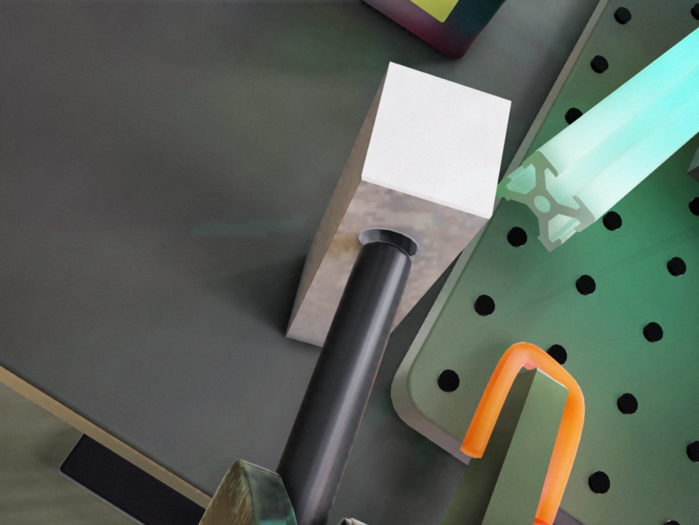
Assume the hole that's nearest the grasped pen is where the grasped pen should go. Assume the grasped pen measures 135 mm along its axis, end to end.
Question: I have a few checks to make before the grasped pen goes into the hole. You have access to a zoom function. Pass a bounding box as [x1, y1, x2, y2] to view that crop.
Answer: [220, 190, 510, 480]
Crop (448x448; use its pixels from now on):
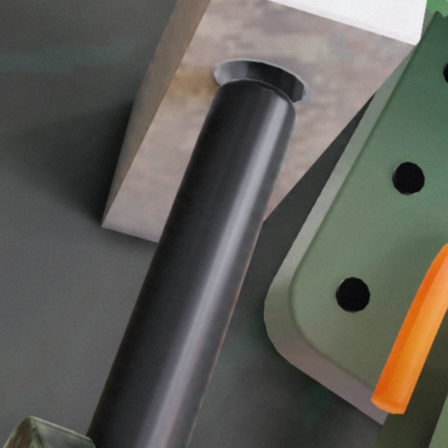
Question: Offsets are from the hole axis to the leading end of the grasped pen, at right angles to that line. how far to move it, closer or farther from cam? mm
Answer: closer, 2.2 mm
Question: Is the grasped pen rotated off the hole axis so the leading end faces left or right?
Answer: Right
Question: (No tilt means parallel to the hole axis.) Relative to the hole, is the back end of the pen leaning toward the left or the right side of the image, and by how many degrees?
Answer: Toward the left side, 6 degrees
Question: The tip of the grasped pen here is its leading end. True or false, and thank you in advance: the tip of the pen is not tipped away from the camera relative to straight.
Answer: False
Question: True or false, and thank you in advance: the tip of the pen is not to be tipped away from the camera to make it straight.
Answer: True
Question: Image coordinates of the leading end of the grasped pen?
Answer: x=259, y=97
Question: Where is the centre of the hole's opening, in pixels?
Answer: x=259, y=83
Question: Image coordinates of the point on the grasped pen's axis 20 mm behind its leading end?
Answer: x=211, y=231
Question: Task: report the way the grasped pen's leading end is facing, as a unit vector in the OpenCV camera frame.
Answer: [0.31, -0.81, 0.50]
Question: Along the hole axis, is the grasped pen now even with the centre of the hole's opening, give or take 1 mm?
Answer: Yes
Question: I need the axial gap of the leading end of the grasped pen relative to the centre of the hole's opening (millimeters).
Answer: 0.9
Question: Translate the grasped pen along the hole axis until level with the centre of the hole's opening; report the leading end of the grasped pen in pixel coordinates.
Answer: x=260, y=91
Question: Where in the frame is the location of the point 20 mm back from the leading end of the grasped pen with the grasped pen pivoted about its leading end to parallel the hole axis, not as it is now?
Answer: x=226, y=242
